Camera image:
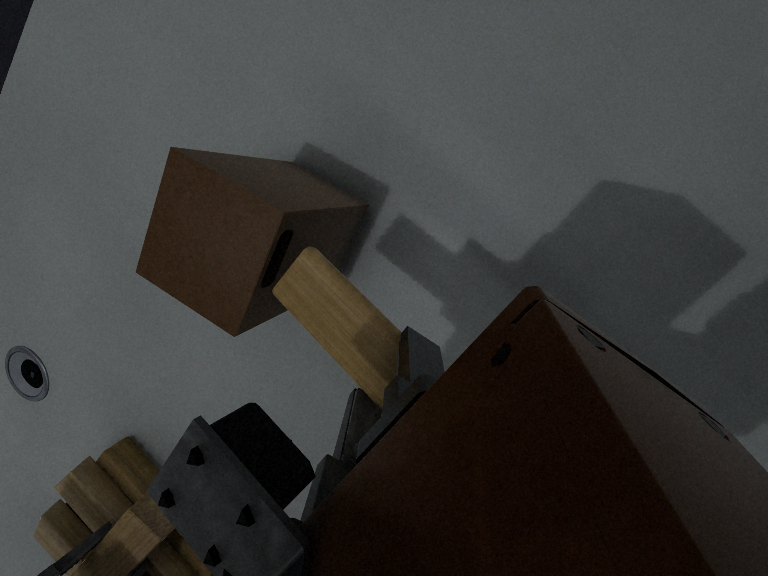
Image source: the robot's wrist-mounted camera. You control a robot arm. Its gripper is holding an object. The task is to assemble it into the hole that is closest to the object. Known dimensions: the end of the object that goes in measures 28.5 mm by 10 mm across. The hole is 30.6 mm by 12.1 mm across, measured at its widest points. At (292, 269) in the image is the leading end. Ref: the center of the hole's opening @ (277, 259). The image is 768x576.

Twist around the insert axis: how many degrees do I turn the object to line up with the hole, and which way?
10°, counterclockwise

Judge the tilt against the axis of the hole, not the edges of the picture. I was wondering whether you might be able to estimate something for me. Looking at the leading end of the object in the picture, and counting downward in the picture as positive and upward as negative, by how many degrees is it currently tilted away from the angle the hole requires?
-13°

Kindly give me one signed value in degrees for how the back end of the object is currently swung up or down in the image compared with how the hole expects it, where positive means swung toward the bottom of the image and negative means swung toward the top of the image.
+13°

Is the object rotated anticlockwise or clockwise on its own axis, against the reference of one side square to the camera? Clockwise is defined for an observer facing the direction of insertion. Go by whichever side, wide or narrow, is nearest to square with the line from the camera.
Anticlockwise

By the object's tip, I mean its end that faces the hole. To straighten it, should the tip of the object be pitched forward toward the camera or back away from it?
The tip should be pitched forward toward the camera.

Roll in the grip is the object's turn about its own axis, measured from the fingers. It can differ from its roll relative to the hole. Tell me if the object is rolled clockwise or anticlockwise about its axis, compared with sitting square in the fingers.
Clockwise

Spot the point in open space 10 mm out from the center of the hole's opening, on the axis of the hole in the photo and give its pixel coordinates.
(294, 269)

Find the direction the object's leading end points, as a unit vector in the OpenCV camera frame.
[-0.70, -0.67, 0.26]

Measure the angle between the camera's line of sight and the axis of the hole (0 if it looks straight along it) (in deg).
67

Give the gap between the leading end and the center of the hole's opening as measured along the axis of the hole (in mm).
10.1

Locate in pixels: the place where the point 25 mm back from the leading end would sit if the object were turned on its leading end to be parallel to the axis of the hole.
(338, 297)

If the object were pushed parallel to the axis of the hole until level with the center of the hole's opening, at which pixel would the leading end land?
(274, 258)
